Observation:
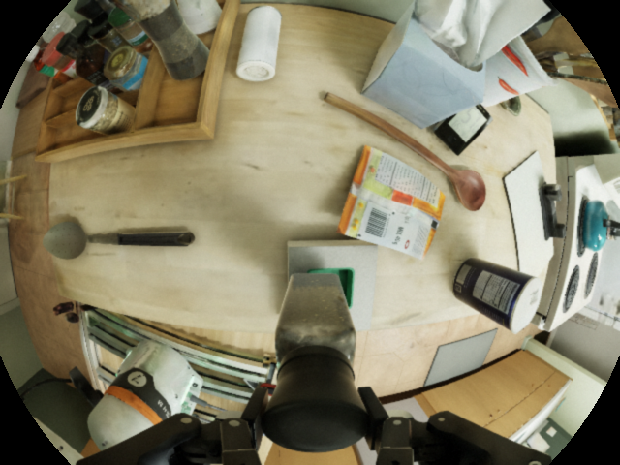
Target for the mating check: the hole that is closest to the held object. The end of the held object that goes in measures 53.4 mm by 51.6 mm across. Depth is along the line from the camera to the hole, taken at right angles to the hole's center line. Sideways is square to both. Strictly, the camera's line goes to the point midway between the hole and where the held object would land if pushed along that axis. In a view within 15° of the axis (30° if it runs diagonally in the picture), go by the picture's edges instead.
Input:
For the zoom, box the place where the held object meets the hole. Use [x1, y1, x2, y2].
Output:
[160, 205, 420, 465]
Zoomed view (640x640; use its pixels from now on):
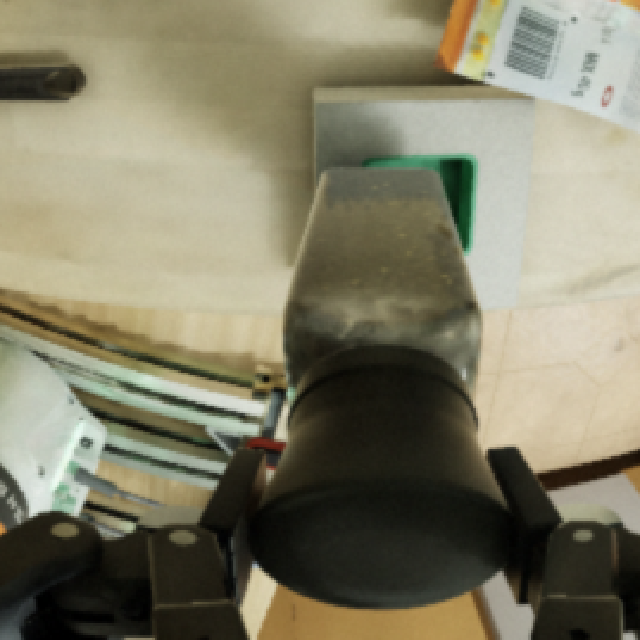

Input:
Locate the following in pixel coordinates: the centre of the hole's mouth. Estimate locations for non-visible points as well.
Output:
(418, 210)

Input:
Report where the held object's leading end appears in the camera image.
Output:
(380, 218)

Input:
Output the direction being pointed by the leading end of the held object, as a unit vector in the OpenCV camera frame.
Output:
[0.02, -0.15, 0.99]

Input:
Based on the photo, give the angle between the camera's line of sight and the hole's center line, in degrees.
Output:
25 degrees

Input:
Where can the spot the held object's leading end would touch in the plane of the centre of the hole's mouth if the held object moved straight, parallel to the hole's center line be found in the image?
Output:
(375, 205)

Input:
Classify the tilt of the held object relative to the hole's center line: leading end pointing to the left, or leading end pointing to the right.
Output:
Right

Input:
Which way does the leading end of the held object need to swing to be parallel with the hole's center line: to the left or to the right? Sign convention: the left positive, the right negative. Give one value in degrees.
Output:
+8

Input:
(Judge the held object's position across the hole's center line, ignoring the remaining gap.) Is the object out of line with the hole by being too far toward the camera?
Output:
Yes

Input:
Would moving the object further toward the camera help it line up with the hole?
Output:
No

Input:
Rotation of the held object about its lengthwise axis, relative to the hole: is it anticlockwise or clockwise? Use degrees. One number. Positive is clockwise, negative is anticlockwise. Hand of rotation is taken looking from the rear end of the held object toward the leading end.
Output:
0
